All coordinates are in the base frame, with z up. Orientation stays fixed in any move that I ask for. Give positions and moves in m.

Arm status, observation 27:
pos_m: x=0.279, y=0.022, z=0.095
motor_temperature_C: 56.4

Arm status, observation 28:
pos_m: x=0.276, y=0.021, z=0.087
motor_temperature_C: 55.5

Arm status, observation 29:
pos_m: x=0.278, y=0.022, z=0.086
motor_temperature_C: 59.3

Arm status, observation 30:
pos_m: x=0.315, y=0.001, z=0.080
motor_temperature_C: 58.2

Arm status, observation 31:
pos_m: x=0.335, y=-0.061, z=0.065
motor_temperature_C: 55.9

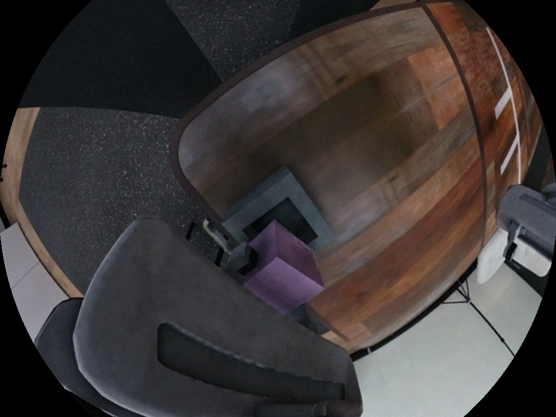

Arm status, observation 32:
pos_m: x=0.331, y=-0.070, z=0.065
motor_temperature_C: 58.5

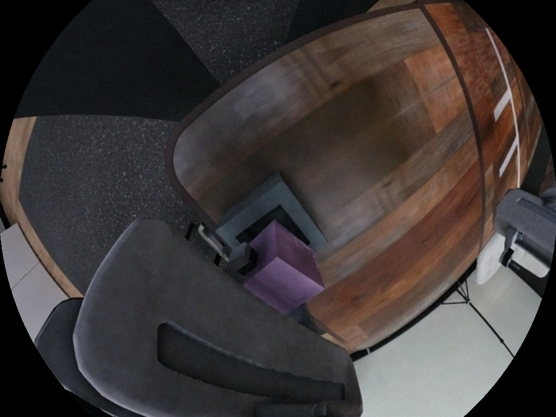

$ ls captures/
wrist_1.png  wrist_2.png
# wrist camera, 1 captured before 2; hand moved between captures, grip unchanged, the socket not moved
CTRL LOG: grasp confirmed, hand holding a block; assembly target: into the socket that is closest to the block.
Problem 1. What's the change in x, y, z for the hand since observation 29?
x=0.053, y=-0.092, z=-0.021
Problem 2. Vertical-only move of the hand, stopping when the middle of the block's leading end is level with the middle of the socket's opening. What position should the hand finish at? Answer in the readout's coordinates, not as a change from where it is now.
x=0.331, y=-0.070, z=0.060
